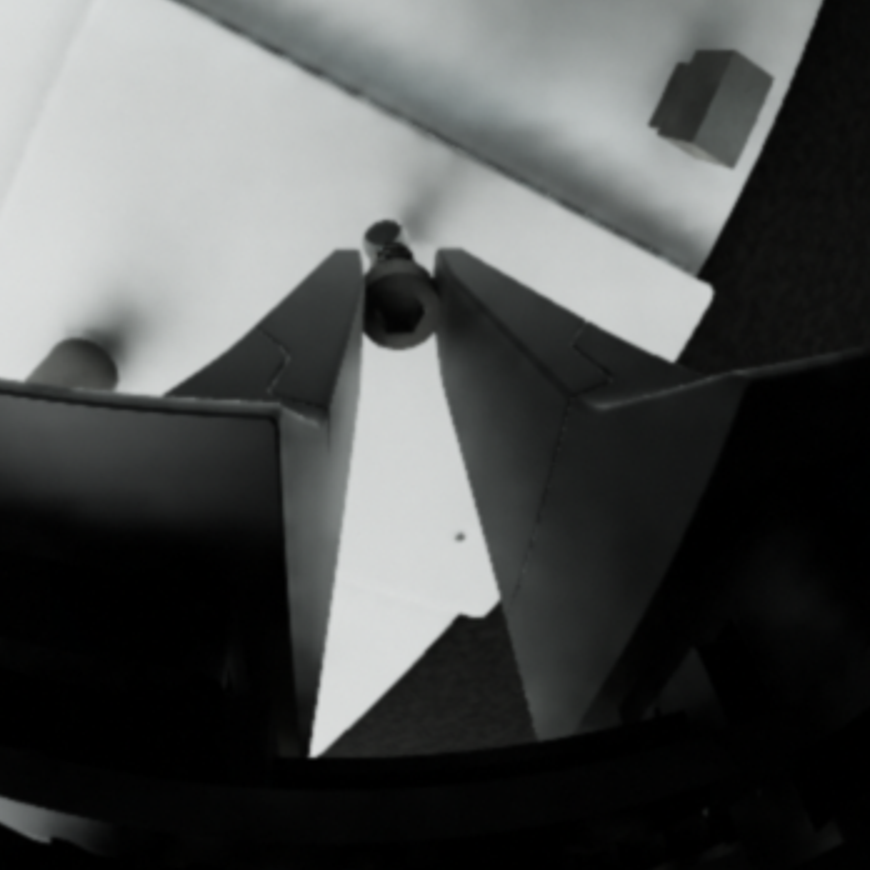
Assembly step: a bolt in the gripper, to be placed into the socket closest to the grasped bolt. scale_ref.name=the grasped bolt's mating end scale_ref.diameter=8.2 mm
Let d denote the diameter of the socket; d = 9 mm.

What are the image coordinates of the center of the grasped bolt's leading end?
[392, 261]
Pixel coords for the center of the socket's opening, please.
[386, 242]
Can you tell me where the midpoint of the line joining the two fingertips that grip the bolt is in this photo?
[388, 280]
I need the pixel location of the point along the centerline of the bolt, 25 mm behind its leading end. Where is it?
[398, 305]
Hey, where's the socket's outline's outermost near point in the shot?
[379, 221]
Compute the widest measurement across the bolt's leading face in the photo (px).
44 px
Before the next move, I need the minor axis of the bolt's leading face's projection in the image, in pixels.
41 px
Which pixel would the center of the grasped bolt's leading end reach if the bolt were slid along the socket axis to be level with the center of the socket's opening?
[389, 250]
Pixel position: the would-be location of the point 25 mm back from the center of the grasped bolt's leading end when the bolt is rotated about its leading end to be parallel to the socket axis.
[406, 308]
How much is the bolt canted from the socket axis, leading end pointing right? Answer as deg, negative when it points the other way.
2
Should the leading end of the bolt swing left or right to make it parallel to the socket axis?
Left
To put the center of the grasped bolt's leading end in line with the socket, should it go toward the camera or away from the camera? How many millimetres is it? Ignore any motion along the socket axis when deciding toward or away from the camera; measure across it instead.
Toward, 1.9 mm
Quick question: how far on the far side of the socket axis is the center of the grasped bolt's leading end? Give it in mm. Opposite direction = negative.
1.9
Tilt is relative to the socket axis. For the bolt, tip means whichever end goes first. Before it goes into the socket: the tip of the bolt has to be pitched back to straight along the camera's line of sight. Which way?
Toward the lens
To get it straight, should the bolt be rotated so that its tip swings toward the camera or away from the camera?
Toward the camera
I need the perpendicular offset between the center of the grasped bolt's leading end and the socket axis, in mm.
1.9 mm
